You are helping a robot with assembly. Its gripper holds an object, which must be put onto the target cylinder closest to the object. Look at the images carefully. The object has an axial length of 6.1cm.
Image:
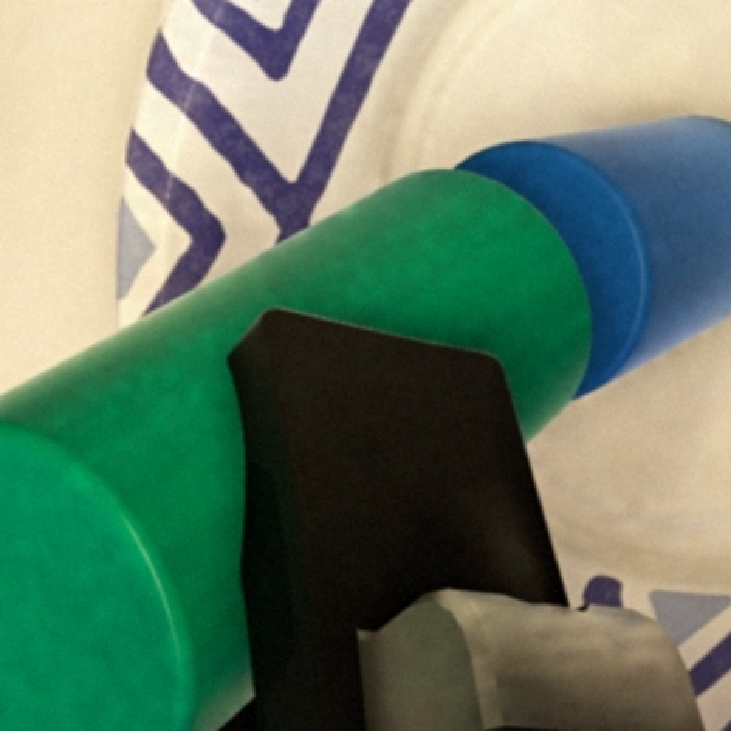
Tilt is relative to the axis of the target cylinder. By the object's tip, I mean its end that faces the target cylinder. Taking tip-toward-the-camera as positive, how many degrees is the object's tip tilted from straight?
8 degrees
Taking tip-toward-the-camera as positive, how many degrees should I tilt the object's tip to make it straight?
-8 degrees
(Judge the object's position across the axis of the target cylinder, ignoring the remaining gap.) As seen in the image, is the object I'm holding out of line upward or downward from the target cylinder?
downward
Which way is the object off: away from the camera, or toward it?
toward
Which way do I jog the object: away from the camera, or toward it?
away
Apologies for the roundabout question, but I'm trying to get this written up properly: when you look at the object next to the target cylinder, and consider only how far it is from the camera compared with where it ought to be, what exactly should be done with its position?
Move it farther from the camera
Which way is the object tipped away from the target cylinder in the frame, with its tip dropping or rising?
rising
